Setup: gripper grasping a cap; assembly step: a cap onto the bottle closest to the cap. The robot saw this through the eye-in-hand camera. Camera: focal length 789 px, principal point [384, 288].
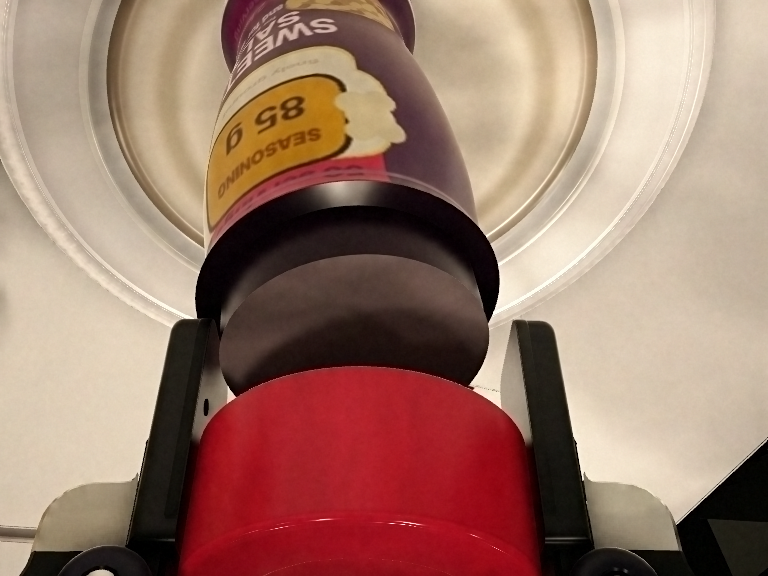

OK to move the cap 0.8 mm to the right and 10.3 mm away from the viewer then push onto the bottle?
Not yet. That move goes the wrong way. Tilt the cap's rear end 7° to the right and 3° toward the viewer, pivoting on its leading end. Shift the cap 0.8 mm to the right and 10.3 mm toward the viewer. Then push it straight on.
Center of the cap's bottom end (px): [363, 463]
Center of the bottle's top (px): [356, 355]
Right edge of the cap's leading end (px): [525, 459]
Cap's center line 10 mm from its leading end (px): [361, 524]
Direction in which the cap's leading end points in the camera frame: [0.00, -0.73, 0.68]
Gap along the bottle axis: 12.9 mm
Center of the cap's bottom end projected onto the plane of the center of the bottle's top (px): [355, 397]
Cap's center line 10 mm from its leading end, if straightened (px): [369, 522]
